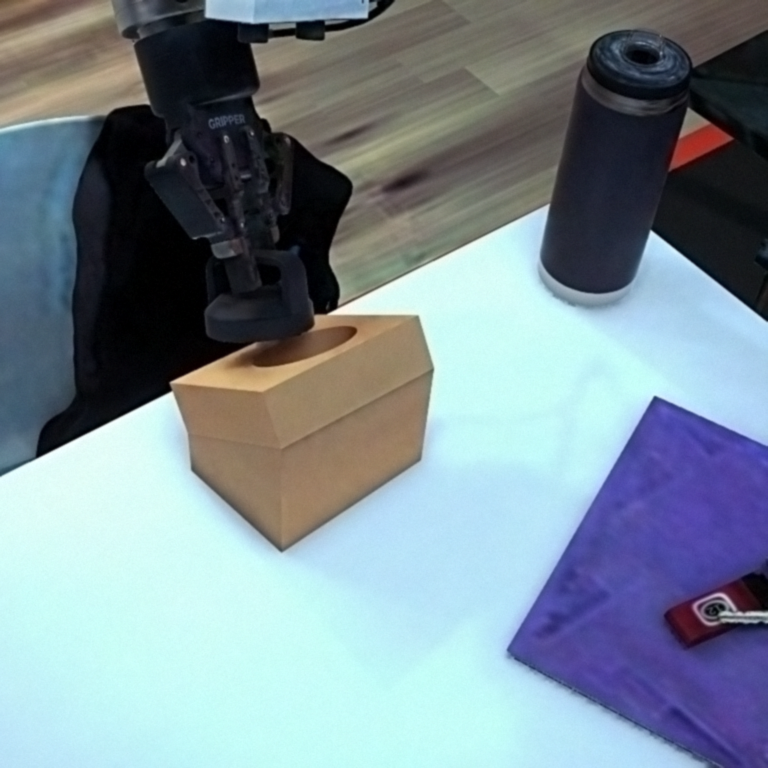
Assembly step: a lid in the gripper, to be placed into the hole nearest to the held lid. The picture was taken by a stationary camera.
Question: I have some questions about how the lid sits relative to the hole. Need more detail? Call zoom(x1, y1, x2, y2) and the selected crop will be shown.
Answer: zoom(110, 200, 370, 460)
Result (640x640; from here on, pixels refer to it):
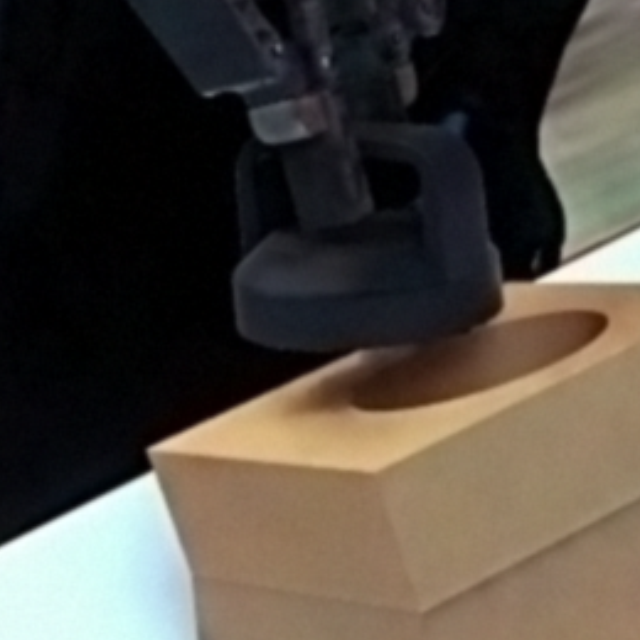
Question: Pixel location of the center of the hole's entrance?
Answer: (478, 359)
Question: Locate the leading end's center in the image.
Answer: (371, 315)
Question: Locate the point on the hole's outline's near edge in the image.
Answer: (490, 388)
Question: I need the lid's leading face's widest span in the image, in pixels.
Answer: 267 px
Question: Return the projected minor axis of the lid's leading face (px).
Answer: 65 px
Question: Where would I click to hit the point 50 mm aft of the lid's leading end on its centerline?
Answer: (354, 141)
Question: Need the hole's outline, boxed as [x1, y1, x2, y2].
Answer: [349, 310, 608, 411]
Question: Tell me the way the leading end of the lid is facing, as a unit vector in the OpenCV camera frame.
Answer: [0.07, 0.95, 0.29]
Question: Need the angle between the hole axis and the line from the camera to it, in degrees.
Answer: 77°
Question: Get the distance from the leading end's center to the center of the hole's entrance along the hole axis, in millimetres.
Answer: 18.2 mm
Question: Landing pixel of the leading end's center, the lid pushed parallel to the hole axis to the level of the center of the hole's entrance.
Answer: (391, 375)
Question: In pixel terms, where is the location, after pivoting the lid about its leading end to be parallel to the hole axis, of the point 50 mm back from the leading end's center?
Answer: (315, 148)
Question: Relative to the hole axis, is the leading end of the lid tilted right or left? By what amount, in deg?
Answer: Left, 12°
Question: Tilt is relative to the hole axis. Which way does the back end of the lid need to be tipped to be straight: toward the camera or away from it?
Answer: The back end needs to be tipped away from the camera.
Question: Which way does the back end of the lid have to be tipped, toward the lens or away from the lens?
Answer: Away from the lens
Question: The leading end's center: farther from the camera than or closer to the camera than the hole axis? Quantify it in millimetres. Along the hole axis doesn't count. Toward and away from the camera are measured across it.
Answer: Hard to tell from this view: somewhere between 14.0 mm farther and 27.0 mm farther. A closer look or another angle would help.
